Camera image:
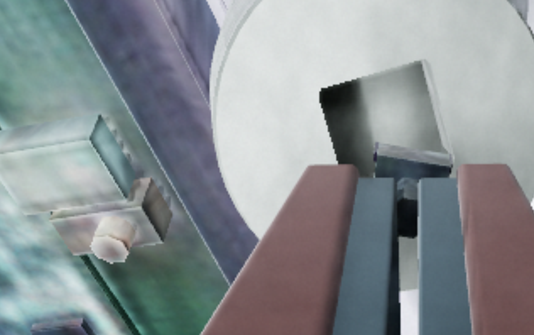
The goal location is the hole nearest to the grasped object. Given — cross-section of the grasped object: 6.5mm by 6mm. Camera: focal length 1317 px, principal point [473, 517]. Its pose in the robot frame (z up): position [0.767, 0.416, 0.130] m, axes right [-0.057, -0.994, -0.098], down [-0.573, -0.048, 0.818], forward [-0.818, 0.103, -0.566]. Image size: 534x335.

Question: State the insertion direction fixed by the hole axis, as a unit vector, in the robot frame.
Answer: [-0.45, 0.30, -0.84]
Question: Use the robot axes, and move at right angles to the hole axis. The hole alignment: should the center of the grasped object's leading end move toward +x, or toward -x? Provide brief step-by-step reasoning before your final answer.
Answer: Move to the right ≈ -0.9 mm, along [-0.14, -0.95, -0.26]
Move toward the bottom of the picture ≈ -3.0 mm, along [-0.88, 0.00, 0.47]
x: -0.9 × -0.14 + -3.0 × -0.88 = 2.8 mm
Answer: +x
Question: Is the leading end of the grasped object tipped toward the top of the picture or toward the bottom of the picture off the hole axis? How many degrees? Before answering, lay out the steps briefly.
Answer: Leading end at [409, 178]
10 mm back along its center line: [408, 216]
If it were straight, that would be at [427, 206]
The difference has a component of 8.7 px toward the bottom of the picture
At about 12.64 px/mm, that's 8.7 / 12.64 = 0.7 mm
Its back end leans asin(0.7 / 10) = 4° that way, so its leading end points toward the top of the picture
Answer: 4° up
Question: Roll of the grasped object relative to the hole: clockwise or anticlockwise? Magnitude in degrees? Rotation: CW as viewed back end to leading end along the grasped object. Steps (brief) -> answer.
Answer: Across its leading end, its midline runs from [371, 172] to [446, 184]
Matched to the hole, that would run from [372, 187] to [446, 169]
So it's rolled about 23° clockwise
Answer: 23° clockwise
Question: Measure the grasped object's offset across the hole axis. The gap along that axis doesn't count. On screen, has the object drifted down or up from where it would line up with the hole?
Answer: Down
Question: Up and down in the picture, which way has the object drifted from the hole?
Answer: Down
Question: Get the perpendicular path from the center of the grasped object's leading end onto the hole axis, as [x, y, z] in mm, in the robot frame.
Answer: [2.8, 0.9, -1.2]
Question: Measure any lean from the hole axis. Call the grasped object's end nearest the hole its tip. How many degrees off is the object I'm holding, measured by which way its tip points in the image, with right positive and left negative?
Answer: 9°
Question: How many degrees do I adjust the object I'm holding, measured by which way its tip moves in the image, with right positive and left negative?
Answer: -9°
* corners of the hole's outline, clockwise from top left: [316, 90], [429, 57], [456, 165], [348, 197]
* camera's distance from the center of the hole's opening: 12.2 cm
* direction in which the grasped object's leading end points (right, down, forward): [-0.04, -0.52, 0.85]
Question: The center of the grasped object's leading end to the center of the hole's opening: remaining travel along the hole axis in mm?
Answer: Can't tell exactly when looking along the axis: about 0 to 9 mm. A side view would settle it.
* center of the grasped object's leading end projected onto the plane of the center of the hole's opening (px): [399, 162]
